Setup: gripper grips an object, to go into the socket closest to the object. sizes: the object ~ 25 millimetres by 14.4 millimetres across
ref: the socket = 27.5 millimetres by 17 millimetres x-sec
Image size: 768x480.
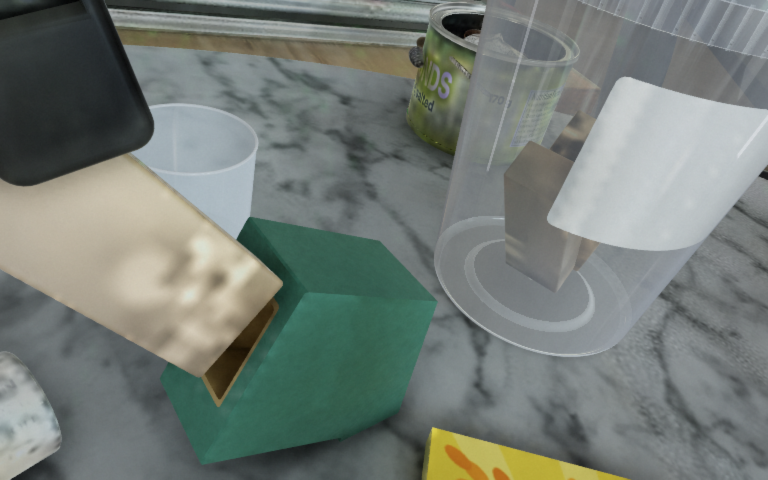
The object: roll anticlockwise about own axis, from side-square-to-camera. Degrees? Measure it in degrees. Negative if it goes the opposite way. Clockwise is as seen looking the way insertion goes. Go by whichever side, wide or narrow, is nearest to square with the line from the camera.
-9.3
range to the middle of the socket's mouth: 14.0 cm
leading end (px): (230, 314)
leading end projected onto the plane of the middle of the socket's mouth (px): (259, 315)
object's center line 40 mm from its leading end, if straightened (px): (16, 308)
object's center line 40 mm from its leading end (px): (65, 201)
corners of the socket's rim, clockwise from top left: (240, 260), (275, 309), (219, 401), (190, 349)
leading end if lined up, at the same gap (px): (200, 330)
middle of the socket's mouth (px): (230, 330)
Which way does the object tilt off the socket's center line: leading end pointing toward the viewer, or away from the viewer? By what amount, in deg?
away, 6.2 degrees
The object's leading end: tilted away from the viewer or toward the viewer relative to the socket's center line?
away
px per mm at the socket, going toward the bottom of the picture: 4.4
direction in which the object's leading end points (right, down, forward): [0.49, 0.55, 0.68]
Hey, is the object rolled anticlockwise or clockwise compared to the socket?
anticlockwise
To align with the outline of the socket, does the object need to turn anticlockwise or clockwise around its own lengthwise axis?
clockwise
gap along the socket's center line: 7.7 mm
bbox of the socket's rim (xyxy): [190, 260, 275, 401]
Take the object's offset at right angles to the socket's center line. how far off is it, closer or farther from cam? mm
closer, 10.3 mm
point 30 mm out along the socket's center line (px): (97, 330)
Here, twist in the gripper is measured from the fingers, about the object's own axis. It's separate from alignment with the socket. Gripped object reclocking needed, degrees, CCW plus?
-8.4°
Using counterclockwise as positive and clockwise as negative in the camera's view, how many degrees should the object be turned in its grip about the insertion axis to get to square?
-8.4°
